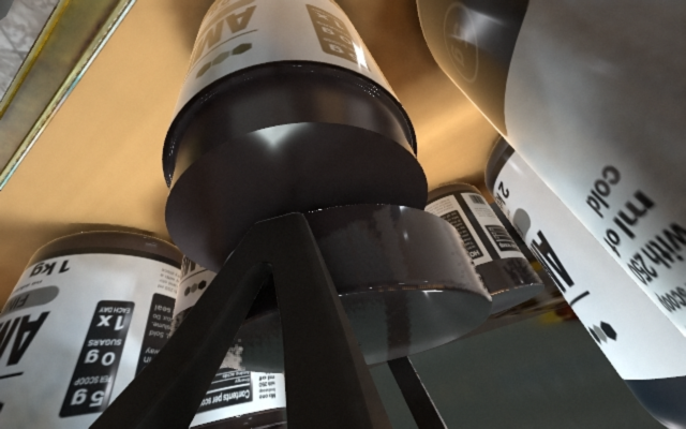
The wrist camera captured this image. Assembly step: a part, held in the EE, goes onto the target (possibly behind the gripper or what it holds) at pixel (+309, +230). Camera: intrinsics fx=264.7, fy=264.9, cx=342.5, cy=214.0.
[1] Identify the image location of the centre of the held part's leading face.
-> (345, 279)
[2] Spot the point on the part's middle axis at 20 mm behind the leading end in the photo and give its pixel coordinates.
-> (353, 331)
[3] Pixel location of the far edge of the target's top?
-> (322, 278)
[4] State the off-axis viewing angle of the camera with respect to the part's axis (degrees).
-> 65 degrees
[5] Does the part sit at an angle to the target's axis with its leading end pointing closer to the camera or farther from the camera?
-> Farther
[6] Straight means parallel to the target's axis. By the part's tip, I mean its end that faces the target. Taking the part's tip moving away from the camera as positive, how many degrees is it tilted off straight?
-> 2°
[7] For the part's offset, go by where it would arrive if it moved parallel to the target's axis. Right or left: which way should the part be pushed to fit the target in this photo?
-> It should be pushed to the left.
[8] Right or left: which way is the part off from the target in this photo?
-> It's off to the right.
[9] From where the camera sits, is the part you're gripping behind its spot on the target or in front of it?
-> Behind
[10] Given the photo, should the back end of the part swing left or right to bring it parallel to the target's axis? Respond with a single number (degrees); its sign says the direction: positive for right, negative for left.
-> +4
